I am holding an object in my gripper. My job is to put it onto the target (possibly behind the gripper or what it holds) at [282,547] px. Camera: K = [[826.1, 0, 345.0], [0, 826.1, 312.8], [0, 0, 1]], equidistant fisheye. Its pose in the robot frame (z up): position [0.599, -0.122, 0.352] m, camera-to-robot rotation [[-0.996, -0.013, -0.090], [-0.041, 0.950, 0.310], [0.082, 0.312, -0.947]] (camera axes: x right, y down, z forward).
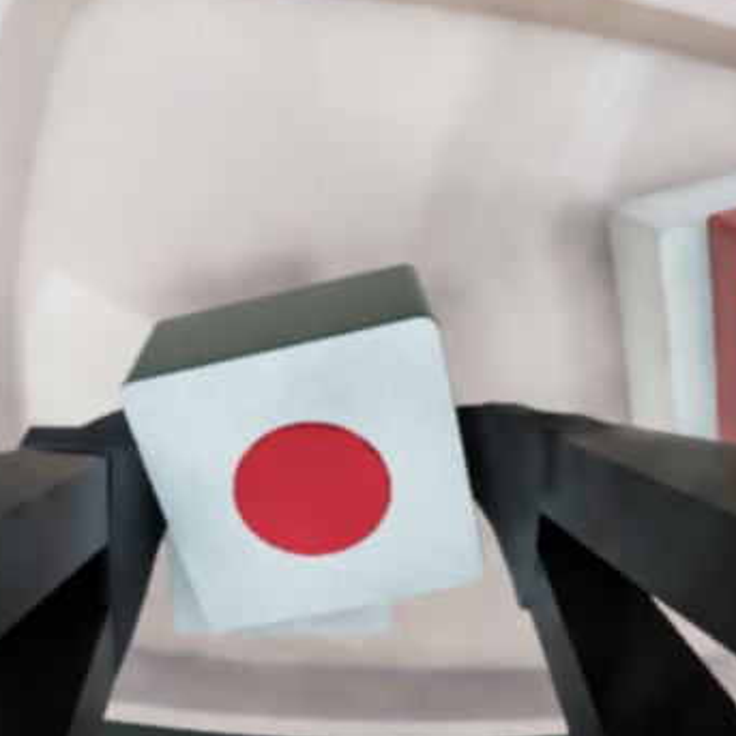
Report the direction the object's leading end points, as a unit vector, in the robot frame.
[-0.05, -0.02, -1.00]
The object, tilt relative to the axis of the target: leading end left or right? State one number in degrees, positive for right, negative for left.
+3.1
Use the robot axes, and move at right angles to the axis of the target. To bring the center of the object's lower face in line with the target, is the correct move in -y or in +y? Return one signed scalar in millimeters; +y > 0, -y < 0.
+25
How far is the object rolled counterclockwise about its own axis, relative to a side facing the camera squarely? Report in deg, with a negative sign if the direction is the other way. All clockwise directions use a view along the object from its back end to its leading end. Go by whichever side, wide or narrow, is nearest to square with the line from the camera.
+14.9
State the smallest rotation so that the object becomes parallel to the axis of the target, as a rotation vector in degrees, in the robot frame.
[1, -3, 0]
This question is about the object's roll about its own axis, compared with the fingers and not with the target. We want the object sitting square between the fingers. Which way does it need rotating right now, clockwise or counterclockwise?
It needs rotating clockwise, by 13.2°.
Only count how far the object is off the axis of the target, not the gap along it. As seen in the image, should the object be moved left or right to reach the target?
Left
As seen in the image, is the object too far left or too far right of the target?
Too far right
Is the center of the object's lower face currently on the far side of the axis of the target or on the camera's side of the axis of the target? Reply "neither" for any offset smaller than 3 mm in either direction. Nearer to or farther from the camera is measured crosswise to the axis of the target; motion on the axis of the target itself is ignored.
camera's side
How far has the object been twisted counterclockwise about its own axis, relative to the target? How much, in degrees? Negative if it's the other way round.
+15.6
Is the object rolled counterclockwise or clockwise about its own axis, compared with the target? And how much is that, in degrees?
15.6° counterclockwise
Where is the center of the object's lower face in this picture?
(313, 412)
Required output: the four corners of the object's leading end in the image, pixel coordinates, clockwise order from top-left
(149, 321), (415, 258), (463, 493), (226, 542)
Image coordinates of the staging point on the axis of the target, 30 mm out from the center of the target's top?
(287, 678)
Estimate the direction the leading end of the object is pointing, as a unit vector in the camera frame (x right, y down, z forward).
[-0.03, -0.33, 0.94]
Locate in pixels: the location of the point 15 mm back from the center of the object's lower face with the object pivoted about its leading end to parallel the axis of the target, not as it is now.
(318, 464)
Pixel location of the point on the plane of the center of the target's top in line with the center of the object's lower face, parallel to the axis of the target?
(312, 404)
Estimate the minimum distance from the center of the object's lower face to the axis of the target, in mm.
25
